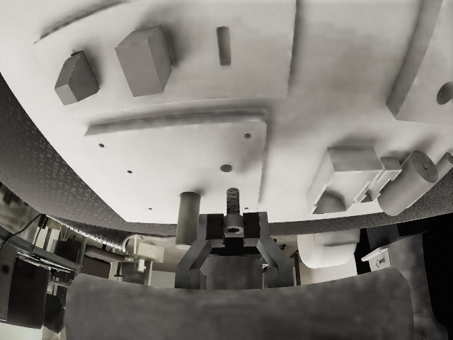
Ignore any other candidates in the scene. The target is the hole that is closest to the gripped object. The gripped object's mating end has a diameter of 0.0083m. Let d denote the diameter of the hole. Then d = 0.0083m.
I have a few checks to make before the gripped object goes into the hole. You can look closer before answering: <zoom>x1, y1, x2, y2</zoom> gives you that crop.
<zoom>190, 160, 290, 260</zoom>
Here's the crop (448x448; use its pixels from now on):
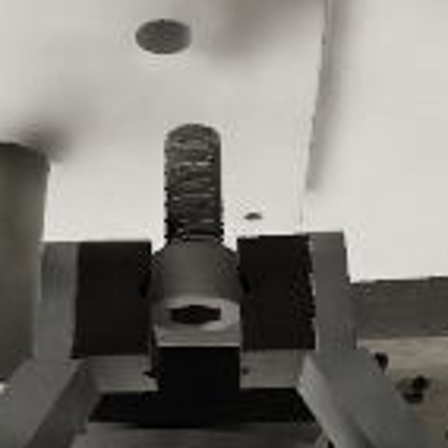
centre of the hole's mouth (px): (164, 38)
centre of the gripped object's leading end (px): (192, 137)
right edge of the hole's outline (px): (193, 38)
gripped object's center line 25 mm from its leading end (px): (195, 293)
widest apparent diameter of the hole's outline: 58 px
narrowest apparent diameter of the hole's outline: 34 px
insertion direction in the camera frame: [0.01, -0.81, 0.58]
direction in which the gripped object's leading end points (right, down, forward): [0.00, -0.78, 0.63]
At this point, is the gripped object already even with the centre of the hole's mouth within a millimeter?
no
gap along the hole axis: 10.2 mm
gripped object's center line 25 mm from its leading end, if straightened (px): (193, 297)
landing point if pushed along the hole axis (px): (192, 79)
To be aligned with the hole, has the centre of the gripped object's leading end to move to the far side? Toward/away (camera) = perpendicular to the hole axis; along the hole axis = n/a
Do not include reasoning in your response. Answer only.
no
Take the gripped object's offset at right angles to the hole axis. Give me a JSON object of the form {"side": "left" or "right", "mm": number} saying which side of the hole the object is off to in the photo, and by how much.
{"side": "right", "mm": 4.1}
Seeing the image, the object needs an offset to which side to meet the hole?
The left
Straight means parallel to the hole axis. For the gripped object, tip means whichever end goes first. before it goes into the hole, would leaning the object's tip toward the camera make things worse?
no
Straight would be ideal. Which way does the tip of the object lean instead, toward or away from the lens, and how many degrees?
Away from the lens, 3°
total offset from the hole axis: 11.6 mm
